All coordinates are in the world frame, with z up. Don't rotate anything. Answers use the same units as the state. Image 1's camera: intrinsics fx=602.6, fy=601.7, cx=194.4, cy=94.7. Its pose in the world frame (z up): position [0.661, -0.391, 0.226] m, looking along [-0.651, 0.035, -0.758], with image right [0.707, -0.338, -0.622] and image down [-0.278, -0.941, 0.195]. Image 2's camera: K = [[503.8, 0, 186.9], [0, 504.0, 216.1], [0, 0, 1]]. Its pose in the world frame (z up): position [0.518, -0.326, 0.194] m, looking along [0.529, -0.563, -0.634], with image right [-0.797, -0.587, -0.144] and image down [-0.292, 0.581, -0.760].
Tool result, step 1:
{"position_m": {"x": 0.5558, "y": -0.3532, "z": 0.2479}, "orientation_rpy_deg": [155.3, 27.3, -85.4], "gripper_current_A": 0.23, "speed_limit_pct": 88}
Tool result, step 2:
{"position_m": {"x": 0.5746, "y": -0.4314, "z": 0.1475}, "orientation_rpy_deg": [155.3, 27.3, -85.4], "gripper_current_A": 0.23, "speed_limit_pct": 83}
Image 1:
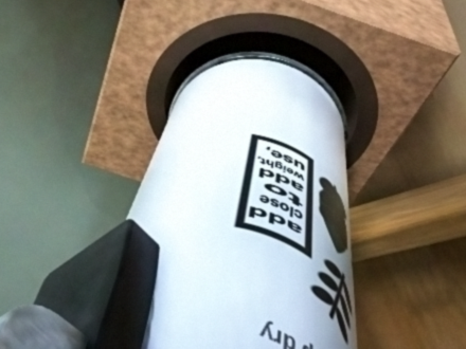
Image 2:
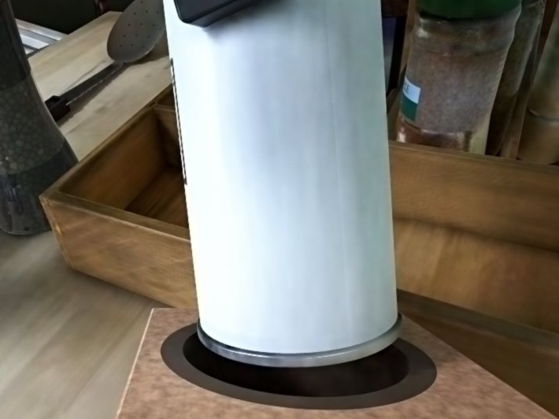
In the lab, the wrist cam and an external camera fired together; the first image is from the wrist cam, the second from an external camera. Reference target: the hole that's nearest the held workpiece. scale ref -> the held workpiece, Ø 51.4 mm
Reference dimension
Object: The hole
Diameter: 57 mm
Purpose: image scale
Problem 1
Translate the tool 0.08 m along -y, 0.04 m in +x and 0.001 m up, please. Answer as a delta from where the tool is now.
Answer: {"x": 0.0400, "y": -0.0800, "z": 0.0010}
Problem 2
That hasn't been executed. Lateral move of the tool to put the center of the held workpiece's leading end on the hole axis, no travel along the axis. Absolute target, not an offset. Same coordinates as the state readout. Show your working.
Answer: Now at {"x": 0.5746, "y": -0.4314, "z": 0.1475}
Move by {"x": 0.0008, "y": 0.0006, "z": 0.0001}
x: 0.5746 + 0.0008 = 0.5754
y: -0.4314 + 0.0006 = -0.4308
z: 0.1475 + 0.0001 = 0.1476
So: {"x": 0.5754, "y": -0.4308, "z": 0.1476}
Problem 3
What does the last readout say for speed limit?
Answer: 83%
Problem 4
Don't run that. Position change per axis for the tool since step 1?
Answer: {"x": 0.0188, "y": -0.0782, "z": -0.1004}
